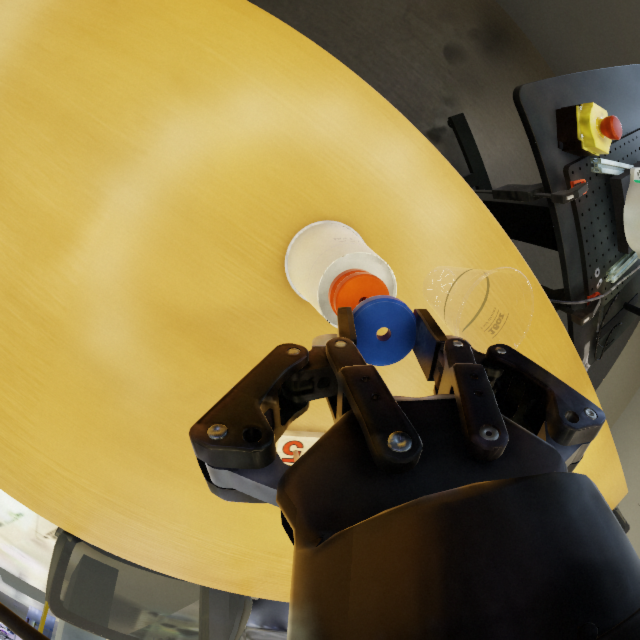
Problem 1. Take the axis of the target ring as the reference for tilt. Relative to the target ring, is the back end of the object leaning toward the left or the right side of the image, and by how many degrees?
Toward the left side, 11 degrees
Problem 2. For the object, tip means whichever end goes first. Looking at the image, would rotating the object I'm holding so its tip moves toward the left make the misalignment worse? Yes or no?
No
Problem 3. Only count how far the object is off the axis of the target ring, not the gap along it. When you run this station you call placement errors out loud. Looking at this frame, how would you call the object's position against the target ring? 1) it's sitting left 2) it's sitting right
1
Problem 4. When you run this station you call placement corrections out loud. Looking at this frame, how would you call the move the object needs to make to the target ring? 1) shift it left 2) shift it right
2
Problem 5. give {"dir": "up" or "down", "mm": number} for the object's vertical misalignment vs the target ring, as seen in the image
{"dir": "down", "mm": 1.3}
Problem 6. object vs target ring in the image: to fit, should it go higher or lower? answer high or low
high
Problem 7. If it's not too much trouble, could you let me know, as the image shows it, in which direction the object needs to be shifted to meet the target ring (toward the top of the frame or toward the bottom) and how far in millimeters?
Toward the top of the frame, 1.3 mm
